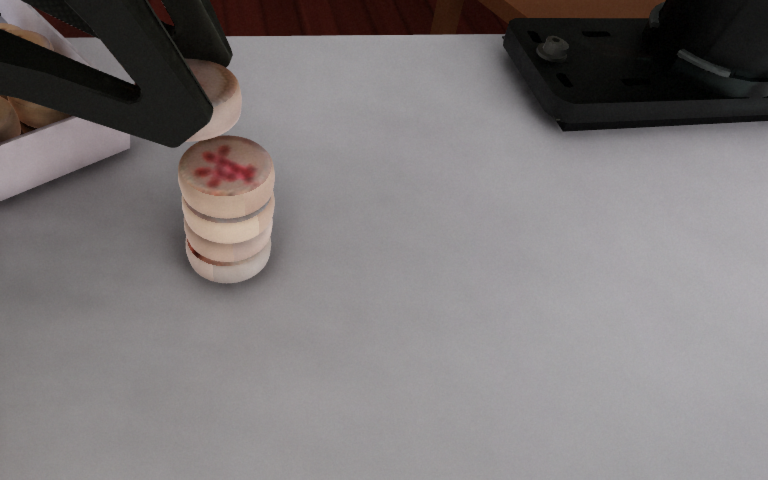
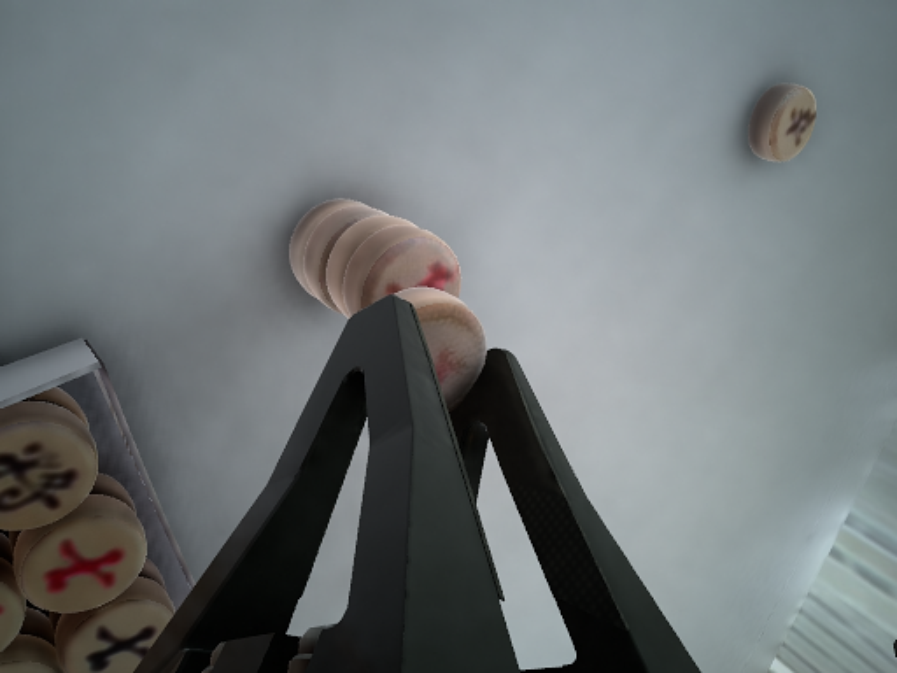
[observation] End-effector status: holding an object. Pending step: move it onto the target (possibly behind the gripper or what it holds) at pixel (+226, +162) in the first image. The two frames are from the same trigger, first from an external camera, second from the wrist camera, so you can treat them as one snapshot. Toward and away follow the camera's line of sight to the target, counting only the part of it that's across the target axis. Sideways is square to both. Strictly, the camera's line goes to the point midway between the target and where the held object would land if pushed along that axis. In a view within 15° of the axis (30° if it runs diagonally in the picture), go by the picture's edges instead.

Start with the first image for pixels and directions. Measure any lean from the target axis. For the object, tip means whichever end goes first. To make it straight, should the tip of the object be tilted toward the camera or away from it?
The tip should be tilted 3.4° away from the camera.
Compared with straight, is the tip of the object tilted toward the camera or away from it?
The tip is tilted 3.4° toward the camera.
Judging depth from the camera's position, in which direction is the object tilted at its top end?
Away from the camera's position
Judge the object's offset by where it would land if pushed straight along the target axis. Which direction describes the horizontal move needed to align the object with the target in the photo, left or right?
Right
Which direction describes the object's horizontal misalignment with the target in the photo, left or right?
Left
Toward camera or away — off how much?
6.1 mm away from the camera.
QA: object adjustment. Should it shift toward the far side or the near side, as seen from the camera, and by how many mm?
Near side, 6.1 mm
